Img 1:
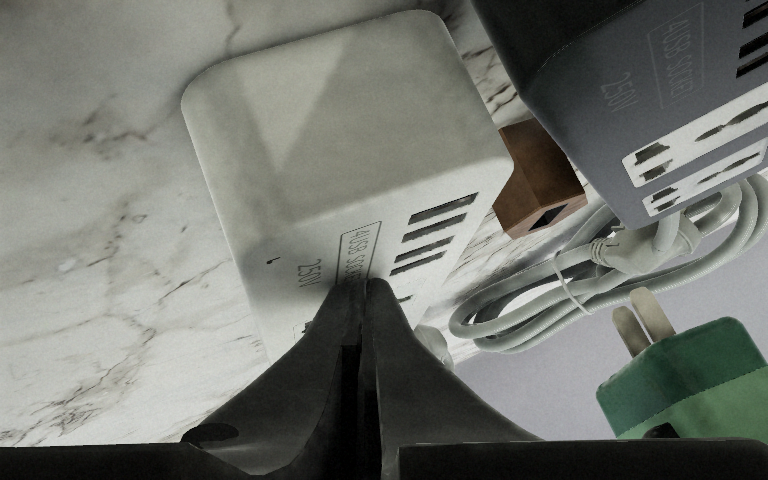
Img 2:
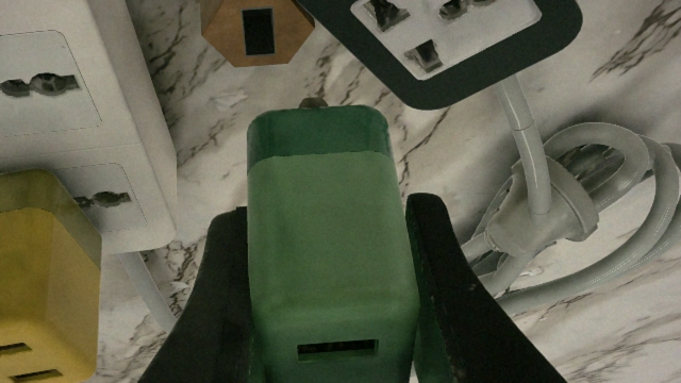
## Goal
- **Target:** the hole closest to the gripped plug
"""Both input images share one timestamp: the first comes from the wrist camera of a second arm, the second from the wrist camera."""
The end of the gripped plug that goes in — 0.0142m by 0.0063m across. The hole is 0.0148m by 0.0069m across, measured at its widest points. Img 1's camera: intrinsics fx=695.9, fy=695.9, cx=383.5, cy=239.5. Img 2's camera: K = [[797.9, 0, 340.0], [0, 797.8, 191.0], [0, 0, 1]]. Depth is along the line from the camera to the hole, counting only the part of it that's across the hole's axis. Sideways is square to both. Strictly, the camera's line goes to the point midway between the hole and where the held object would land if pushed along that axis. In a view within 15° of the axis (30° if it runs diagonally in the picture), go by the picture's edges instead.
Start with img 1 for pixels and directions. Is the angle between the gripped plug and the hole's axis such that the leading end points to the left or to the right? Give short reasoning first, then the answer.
Leading end at (626, 298)
30 mm back along its center line: (687, 404)
If it were straight, that would be at (682, 406)
The difference has a component of 4.2 px to the right
At about 4.17 px/mm, that's 4.2 / 4.17 = 1.0 mm
Its back end leans asin(1.0 / 30) = 2° that way, so its leading end points to the left
Final answer: left
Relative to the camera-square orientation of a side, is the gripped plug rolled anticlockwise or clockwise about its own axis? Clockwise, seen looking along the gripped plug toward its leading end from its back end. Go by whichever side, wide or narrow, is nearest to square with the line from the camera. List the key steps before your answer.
Across its leading end, its midline runs from (618, 301) to (635, 295)
Square to the camera, that would run from (617, 303) to (636, 294)
So it's rolled about 31° clockwise
Final answer: clockwise
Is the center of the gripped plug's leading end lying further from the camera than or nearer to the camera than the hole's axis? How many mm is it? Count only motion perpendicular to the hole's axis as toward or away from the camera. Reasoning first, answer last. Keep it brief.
Img 1: leading end at (626, 298), hole at (547, 217)
Img 2: leading end at (313, 121), hole at (258, 32)
Let g be the gap along the axis, d the offset away from img 1's camera, and s the offset to the right in img 1
s ≈ 8.8 mm
In img 1 it looks 28.4 mm out along the axis: 0.98 g + 0.21 d = 28.4
In img 2 it looks 9.9 mm across the axis (right is positive): 0.49 d + 0.87 s = 9.9
Solving: g = 28.0 mm, d = 4.6 mm
Final answer: further, 4.6 mm
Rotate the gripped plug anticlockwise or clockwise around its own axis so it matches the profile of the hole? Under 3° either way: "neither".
neither
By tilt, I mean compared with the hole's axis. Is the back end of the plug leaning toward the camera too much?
Yes
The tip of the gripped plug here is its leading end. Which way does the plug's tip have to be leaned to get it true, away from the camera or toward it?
Toward
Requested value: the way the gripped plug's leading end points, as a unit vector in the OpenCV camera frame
[-0.35, -0.84, 0.41]
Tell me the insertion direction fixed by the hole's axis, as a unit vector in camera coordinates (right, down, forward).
[-0.38, -0.88, 0.28]
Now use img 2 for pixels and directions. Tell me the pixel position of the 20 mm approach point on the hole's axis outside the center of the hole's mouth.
(265, 97)
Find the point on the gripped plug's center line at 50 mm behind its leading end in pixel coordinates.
(331, 317)
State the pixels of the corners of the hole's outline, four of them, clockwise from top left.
(241, 10), (272, 8), (274, 53), (246, 55)
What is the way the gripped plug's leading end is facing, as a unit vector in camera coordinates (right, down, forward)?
[-0.09, -0.75, 0.66]
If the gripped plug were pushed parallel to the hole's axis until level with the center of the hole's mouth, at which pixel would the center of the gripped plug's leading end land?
(300, 28)
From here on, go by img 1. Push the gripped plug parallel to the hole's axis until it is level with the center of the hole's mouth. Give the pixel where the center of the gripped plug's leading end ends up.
(578, 206)
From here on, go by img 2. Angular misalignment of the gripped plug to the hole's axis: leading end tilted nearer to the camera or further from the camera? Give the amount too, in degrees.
further, 8°
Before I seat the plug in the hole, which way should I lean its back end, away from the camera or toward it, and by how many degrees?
Away from the camera, by 8 degrees.
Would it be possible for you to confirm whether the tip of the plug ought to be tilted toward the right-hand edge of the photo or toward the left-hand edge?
It ought to be tilted toward the left-hand edge.
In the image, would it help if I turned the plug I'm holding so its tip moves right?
No
